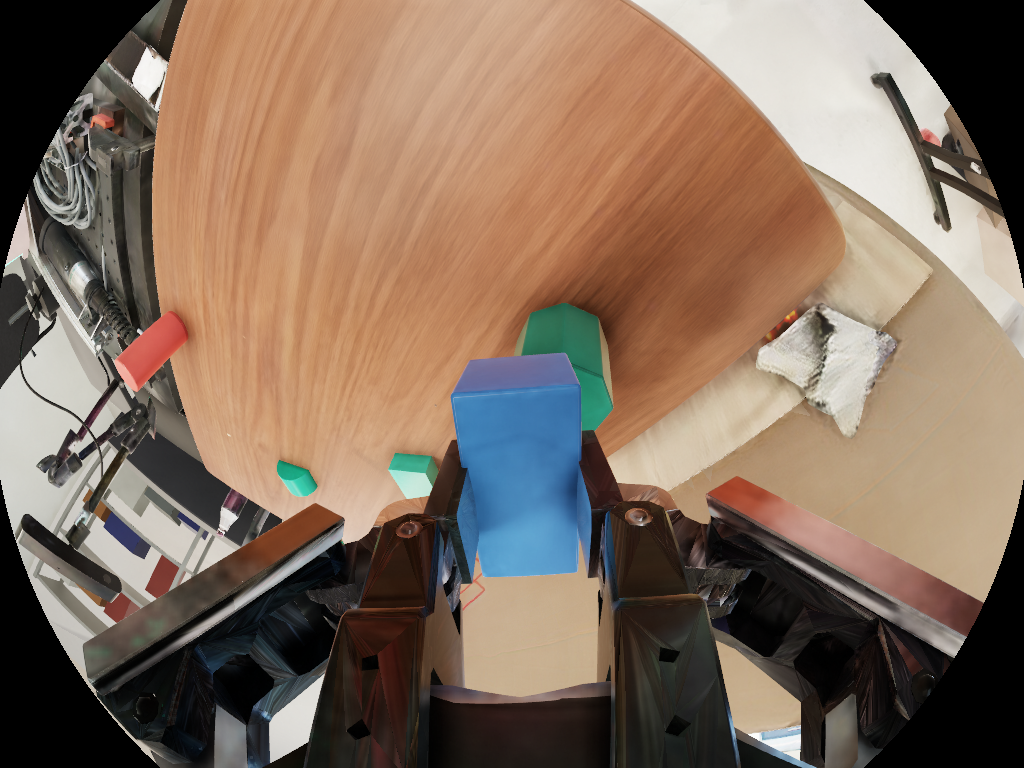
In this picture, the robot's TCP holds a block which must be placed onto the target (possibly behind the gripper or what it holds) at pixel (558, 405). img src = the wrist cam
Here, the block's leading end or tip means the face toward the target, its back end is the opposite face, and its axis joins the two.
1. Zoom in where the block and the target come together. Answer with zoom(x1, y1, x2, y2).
zoom(350, 290, 630, 570)
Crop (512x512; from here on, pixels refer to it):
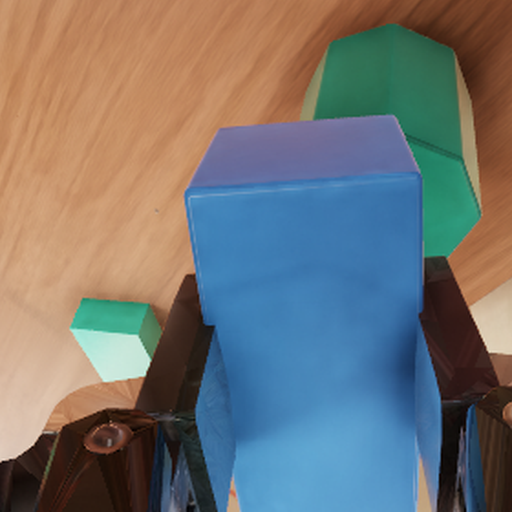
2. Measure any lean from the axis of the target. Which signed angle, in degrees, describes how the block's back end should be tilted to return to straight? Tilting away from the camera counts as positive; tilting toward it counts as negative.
+23°
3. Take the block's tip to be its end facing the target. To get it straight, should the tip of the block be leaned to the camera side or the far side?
Lean it 23° to the camera side.
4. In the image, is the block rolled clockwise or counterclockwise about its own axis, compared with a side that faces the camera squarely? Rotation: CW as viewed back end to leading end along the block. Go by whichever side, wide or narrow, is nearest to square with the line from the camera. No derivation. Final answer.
Counterclockwise
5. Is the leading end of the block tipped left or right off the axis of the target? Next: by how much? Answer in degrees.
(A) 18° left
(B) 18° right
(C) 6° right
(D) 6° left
D
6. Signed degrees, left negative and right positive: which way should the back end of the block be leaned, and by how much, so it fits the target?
-6°
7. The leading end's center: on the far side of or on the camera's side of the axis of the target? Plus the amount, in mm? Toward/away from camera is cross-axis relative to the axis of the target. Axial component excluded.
0.7 mm to the far side
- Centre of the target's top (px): [381, 211]
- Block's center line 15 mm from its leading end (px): [319, 330]
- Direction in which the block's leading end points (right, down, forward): [0.03, -0.32, 0.95]
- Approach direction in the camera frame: [0.15, -0.65, 0.74]
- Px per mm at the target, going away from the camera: 3.7
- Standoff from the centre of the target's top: 19.3 mm
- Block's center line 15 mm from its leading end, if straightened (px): [307, 355]
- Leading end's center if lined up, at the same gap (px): [374, 288]
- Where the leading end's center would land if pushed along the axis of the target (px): [331, 208]
